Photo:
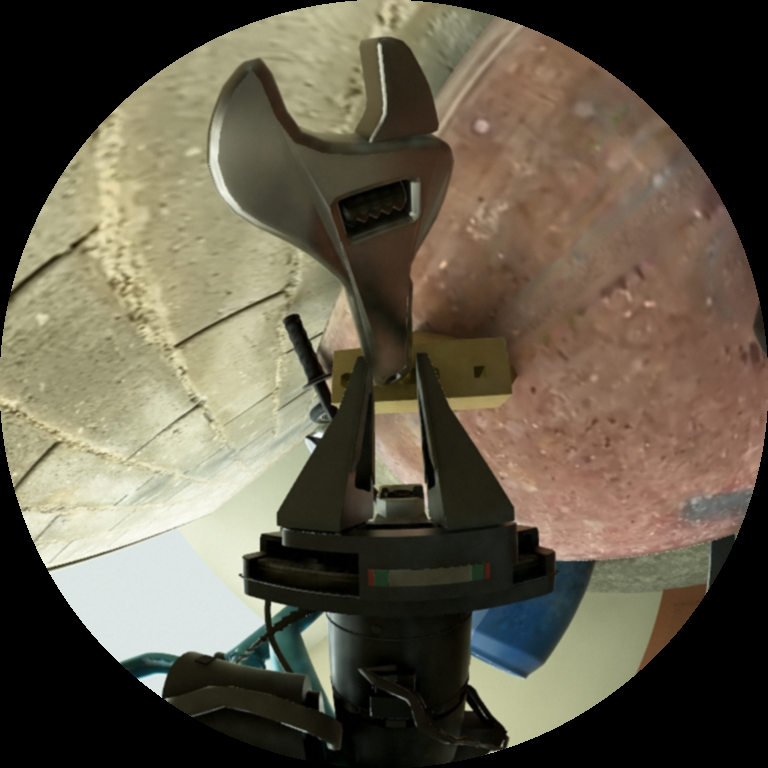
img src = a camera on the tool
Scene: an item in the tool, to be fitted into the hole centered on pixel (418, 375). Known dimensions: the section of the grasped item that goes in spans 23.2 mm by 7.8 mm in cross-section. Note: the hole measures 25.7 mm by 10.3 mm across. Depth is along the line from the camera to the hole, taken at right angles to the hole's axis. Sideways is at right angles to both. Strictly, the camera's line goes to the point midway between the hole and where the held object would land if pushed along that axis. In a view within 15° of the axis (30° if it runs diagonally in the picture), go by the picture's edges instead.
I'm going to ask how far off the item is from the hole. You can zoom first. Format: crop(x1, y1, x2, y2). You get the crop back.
crop(340, 280, 480, 420)
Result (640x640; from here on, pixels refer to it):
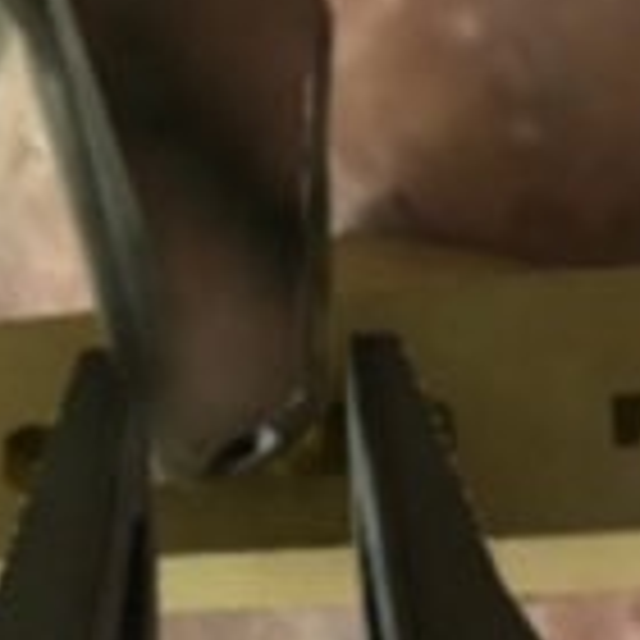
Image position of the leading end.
[243, 453]
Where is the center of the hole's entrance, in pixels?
[359, 437]
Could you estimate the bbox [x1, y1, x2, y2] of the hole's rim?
[263, 396, 456, 478]
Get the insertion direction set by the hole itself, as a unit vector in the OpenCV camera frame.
[0.22, 0.26, 0.94]
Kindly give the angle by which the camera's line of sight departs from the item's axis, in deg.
18 degrees
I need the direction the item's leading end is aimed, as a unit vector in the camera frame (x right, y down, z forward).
[0.08, 0.28, 0.96]
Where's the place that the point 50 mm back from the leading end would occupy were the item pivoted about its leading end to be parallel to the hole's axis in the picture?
[147, 310]
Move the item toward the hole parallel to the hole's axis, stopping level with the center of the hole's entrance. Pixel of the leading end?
[245, 456]
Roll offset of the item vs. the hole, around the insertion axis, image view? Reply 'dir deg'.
ccw 25
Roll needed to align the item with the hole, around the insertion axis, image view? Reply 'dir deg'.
cw 25
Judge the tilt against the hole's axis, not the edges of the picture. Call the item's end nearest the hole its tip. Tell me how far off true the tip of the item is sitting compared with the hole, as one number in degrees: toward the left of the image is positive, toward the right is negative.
8°
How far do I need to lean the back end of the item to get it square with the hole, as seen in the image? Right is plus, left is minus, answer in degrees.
-8°
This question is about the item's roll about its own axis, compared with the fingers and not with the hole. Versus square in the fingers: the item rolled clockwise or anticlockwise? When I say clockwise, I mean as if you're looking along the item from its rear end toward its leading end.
Anticlockwise
